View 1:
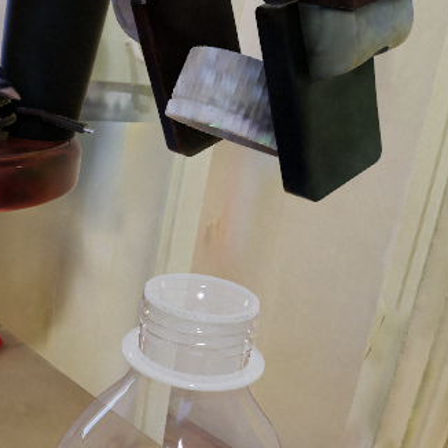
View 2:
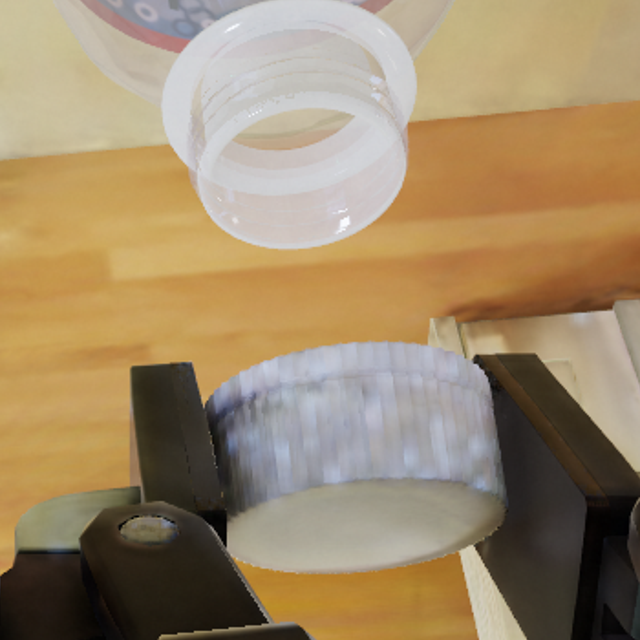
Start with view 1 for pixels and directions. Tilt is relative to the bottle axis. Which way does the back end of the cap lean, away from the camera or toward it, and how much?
Away from the camera, 10 degrees.
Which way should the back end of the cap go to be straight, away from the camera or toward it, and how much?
Toward the camera, 10 degrees.
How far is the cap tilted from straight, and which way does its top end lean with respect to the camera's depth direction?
10 degrees, top end away from the camera
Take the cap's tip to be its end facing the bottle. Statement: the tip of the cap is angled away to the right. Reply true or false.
false
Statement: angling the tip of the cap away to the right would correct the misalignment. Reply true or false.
true
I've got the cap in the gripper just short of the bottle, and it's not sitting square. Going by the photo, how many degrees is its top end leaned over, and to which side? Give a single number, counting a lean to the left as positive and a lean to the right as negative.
-9°
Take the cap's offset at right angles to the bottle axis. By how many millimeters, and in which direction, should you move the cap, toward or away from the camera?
1.5 mm toward the camera
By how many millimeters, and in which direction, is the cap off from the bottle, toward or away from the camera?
1.5 mm away from the camera
